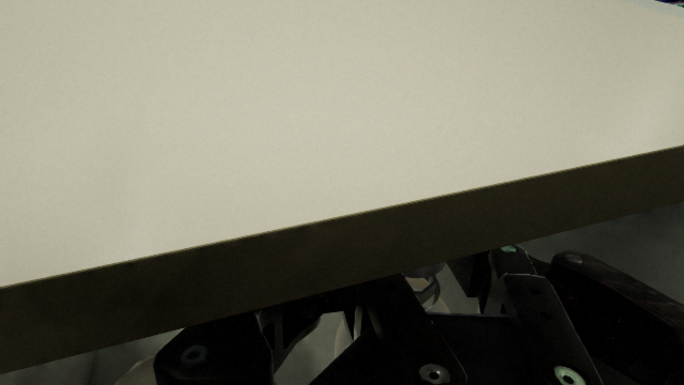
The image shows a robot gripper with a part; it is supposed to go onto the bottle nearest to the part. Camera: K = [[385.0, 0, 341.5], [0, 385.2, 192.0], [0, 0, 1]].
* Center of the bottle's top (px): (410, 273)
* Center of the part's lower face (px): (412, 254)
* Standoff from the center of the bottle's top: 6 mm
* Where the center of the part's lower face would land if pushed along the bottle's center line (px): (410, 263)
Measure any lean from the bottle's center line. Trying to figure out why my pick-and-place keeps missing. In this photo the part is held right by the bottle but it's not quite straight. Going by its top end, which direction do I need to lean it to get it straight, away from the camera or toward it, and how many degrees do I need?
Toward the camera, 4°
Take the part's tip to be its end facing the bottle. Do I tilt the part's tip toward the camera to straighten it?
No.
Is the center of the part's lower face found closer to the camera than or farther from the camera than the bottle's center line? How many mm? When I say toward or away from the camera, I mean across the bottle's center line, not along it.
Farther, 5 mm
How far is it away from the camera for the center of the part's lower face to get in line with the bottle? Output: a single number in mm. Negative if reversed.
-5
